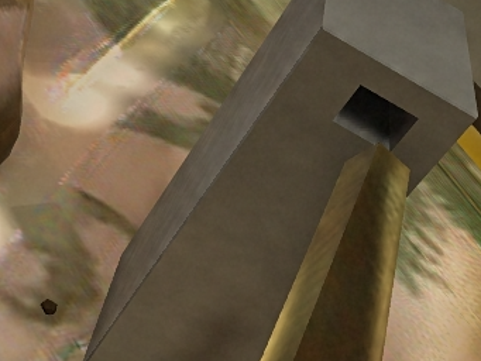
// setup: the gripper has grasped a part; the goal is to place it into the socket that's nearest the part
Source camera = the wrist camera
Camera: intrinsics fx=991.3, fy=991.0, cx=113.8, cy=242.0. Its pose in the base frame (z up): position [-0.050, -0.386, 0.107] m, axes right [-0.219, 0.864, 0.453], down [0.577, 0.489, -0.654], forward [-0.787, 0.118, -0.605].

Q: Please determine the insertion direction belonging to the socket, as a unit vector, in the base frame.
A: [-1.00, 0.00, 0.00]
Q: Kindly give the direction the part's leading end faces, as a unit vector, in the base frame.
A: [-0.98, 0.05, 0.18]
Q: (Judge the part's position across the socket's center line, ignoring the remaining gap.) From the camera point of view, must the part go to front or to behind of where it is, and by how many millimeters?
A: To behind, 3 mm
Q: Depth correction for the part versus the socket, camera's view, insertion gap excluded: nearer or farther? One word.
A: farther
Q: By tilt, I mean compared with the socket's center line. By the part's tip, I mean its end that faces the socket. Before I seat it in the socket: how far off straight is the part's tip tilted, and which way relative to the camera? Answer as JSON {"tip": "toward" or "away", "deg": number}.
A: {"tip": "toward", "deg": 7}
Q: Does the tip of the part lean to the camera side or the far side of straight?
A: It leans to the camera side, by 7°.
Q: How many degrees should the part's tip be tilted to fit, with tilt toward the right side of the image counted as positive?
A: -8°
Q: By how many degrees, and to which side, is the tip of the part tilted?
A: 8° to the right
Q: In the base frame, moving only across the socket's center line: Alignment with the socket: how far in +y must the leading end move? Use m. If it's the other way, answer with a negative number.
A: 0.001
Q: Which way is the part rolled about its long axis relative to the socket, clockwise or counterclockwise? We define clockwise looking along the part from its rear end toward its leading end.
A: Clockwise
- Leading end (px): (377, 164)
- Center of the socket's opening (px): (375, 119)
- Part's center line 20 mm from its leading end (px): (341, 299)
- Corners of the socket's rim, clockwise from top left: (360, 84), (418, 118), (389, 153), (332, 120)
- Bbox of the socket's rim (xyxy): [332, 84, 418, 153]
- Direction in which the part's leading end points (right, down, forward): [0.34, -0.66, 0.67]
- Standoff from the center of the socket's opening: 0.015 m
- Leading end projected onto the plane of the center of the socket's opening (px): (379, 97)
